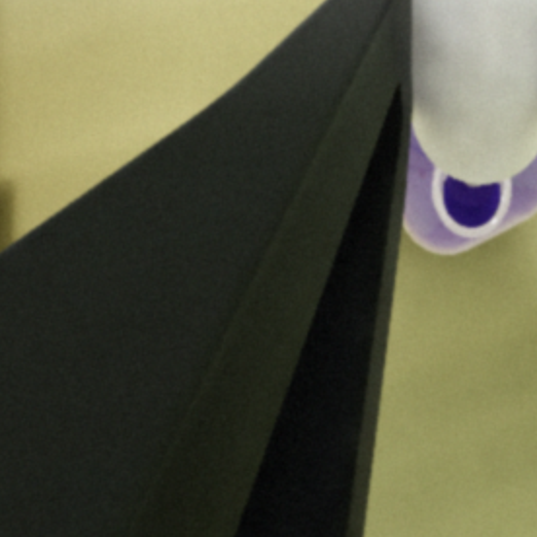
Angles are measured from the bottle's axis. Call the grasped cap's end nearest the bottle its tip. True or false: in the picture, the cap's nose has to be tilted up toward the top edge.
True

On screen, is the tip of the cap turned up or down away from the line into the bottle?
down

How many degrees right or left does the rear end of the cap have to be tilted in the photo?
2° left.

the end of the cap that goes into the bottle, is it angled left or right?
left

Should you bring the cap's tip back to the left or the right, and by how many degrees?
The right, 2°

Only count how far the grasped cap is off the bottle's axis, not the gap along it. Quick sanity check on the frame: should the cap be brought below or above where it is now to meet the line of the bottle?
Below

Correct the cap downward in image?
Yes
